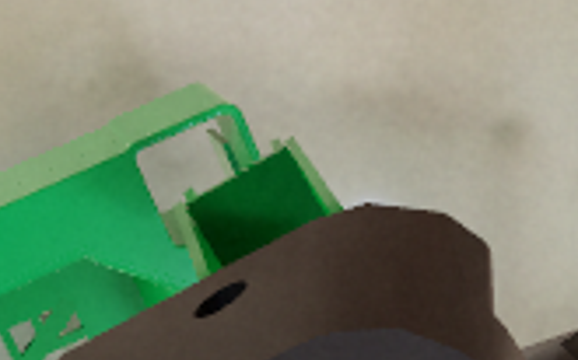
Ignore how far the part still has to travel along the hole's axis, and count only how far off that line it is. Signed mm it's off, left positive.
-5.0 mm
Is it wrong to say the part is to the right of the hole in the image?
No
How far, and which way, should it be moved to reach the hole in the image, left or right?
5.0 mm left
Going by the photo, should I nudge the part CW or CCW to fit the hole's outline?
Nudge it 7.2° CW.
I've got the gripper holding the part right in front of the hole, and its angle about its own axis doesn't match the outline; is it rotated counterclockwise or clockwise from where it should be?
It's rotated 7.2° counterclockwise from where it should be.
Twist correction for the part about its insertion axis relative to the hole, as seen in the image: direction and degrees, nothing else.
clockwise 7.2°
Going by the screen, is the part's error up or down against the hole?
The error is down on the screen.
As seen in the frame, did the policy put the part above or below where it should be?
Below
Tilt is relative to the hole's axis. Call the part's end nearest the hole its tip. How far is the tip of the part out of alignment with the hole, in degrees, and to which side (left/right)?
4.3 degrees, right
